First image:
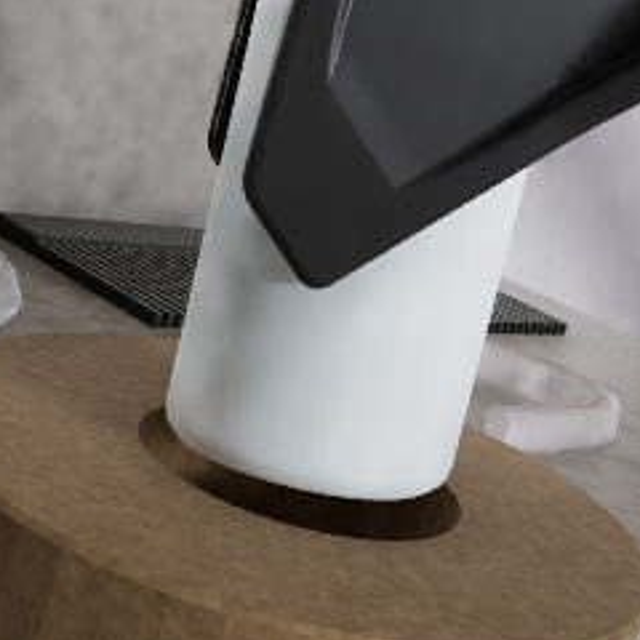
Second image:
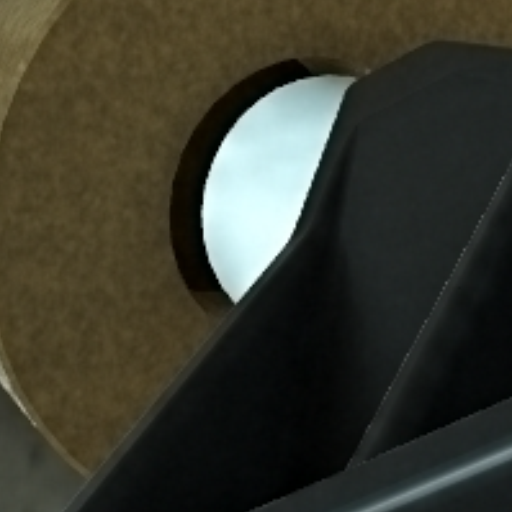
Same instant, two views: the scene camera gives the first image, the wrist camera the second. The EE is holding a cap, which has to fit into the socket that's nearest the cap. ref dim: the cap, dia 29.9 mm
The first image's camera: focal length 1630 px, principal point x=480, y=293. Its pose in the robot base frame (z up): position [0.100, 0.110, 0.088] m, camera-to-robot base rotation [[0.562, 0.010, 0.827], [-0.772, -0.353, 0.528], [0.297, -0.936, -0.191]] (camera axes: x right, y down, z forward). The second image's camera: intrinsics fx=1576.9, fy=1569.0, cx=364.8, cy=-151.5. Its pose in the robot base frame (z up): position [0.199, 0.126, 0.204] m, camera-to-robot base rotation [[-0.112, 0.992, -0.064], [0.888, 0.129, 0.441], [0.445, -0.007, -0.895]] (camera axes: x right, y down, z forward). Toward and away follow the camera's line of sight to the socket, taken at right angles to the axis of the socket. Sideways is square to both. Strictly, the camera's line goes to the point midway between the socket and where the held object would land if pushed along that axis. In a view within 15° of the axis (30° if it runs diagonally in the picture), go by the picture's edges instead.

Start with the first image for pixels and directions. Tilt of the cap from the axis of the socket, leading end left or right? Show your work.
Leading end at x=305, y=454
10 mm back along its center line: x=327, y=362
If it were straight, that would be at x=332, y=364
The difference has a component of 5.2 px left
At about 9.84 px/mm, that's 5.2 / 9.84 = 0.5 mm
Its tail end leans asin(0.5 / 10) = 3° that way, so its leading end points right
So: right

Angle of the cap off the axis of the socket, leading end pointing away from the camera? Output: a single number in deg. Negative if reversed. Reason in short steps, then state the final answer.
If it were straight, the cap would be seen about 72° from end-on
It's seen about 75° from end-on
Its tail end leans 75 - 72 = 3° farther from the camera, so its leading end points closer to the camera
So: -3
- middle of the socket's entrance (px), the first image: x=302, y=466
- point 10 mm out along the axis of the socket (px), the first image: x=329, y=377
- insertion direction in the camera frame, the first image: [-0.30, 0.94, 0.19]
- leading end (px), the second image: x=311, y=198
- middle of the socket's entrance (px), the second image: x=308, y=202
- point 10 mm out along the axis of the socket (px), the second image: x=344, y=219
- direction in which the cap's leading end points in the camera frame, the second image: [-0.51, -0.02, 0.86]
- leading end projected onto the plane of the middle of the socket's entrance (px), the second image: x=305, y=196
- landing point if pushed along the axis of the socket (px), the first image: x=300, y=468
